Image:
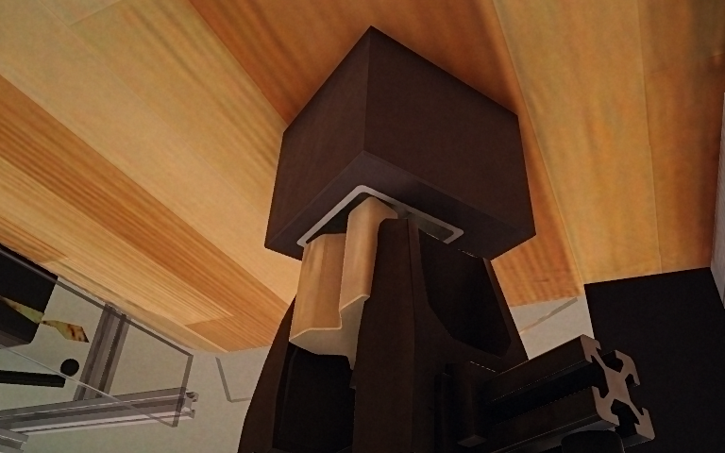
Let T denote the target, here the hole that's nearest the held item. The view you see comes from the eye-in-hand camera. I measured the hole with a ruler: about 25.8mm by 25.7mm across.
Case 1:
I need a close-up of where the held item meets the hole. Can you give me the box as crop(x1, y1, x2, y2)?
crop(250, 80, 560, 390)
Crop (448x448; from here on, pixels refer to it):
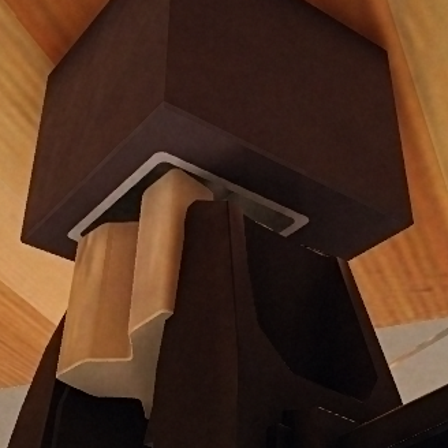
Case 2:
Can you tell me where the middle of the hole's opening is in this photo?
[184, 228]
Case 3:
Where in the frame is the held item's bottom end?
[182, 241]
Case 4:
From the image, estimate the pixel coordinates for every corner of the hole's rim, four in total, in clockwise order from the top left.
[76, 235], [162, 159], [298, 220], [201, 283]
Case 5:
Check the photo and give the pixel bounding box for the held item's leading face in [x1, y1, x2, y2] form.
[74, 164, 293, 304]
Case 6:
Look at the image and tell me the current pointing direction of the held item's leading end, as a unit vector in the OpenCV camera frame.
[0.06, -0.75, 0.66]
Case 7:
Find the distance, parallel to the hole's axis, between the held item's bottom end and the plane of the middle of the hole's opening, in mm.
2.8 mm
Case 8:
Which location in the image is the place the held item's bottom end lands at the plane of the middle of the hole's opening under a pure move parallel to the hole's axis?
[182, 227]
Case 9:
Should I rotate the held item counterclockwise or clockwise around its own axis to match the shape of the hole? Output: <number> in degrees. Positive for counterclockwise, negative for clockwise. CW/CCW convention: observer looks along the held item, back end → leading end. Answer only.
6
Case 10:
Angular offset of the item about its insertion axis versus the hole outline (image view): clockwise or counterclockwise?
clockwise
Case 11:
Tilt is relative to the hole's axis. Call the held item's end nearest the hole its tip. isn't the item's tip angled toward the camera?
no
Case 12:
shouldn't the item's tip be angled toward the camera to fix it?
yes
